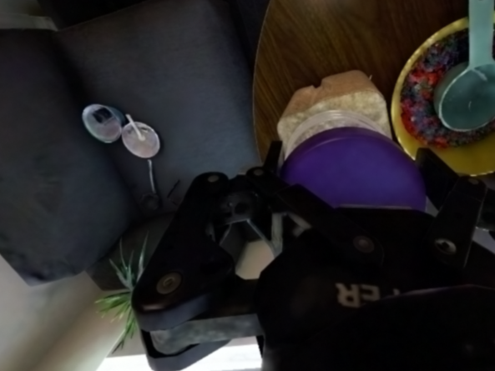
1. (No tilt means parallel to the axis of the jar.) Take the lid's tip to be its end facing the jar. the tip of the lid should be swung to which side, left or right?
right

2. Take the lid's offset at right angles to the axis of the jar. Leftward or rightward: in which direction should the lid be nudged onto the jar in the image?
Leftward

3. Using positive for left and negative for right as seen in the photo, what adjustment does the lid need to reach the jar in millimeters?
+4 mm

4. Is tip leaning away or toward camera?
away

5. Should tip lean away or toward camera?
toward
